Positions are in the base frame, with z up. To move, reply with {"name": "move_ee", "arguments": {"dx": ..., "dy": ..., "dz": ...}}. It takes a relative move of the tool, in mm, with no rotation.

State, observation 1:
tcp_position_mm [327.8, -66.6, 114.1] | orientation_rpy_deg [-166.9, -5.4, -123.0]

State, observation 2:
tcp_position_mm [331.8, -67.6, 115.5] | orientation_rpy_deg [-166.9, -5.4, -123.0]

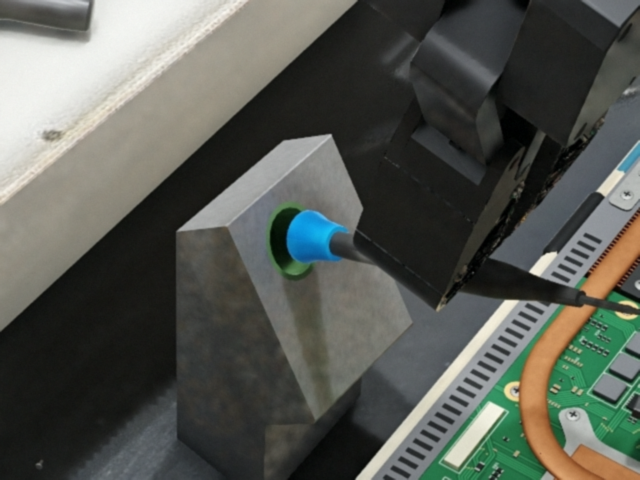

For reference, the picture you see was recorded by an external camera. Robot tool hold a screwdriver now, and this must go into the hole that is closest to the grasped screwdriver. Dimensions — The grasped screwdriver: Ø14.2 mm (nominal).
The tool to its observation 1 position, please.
{"name": "move_ee", "arguments": {"dx": -4.0, "dy": 1.0, "dz": -1.4}}
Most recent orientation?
[-166.9, -5.4, -123.0]
